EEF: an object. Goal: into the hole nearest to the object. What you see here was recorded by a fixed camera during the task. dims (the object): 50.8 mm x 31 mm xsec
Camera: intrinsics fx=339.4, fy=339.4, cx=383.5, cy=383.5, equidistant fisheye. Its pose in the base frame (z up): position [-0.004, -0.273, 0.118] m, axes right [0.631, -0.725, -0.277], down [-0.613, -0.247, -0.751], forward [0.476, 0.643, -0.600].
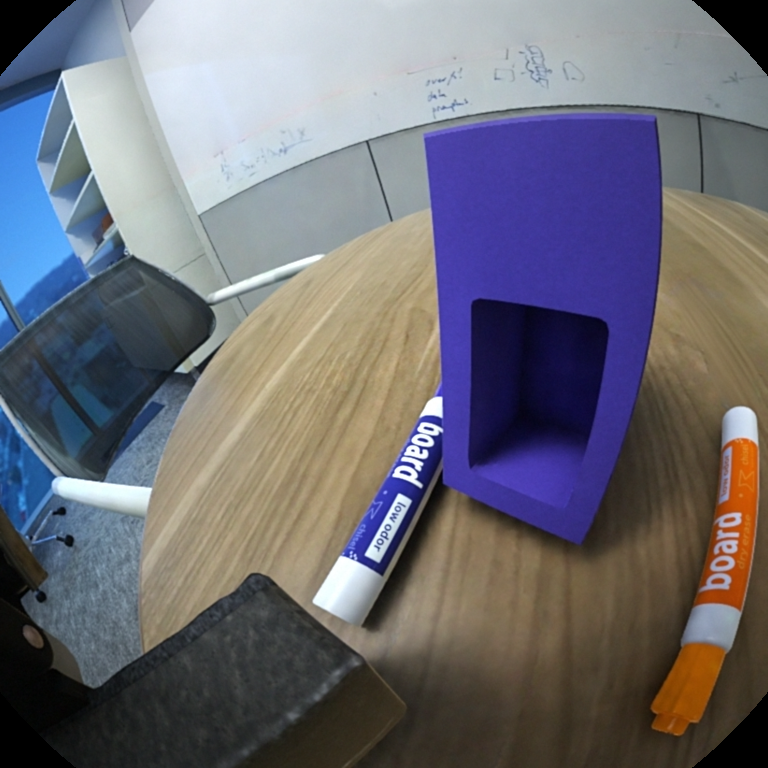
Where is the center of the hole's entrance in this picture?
(527,413)
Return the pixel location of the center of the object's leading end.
(344,653)
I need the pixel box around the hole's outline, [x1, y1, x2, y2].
[467, 296, 612, 511]
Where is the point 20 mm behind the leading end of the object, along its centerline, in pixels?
(282,709)
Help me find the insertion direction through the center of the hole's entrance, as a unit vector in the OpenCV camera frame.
[0.68, -0.40, 0.61]
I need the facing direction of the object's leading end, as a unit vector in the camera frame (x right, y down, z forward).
[0.64, -0.44, 0.64]
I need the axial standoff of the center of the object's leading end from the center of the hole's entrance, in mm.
61.4
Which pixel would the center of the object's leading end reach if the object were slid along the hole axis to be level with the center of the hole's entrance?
(492,499)
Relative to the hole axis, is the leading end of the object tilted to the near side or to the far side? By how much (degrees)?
0 degrees
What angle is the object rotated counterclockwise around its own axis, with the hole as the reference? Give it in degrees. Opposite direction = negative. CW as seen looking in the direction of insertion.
5
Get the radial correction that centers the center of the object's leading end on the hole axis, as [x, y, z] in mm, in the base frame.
[8.7, -6.8, 32.9]
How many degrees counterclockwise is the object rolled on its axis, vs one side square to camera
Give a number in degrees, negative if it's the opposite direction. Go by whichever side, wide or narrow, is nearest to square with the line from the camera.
25
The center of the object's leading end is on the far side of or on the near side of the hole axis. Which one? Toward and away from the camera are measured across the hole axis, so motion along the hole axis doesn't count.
far side
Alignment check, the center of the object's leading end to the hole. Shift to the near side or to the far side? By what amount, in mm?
34.0 mm to the near side
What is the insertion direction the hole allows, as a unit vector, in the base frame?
[0.97, 0.00, -0.25]
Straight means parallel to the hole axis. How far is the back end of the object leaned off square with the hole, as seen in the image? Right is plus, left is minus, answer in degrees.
4°
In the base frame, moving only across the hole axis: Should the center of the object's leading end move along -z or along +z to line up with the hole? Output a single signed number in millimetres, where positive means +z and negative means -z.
32.9
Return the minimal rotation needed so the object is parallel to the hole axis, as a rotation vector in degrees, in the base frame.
[-1, 2, -3]
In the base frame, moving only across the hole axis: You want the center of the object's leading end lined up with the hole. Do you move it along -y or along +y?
-y
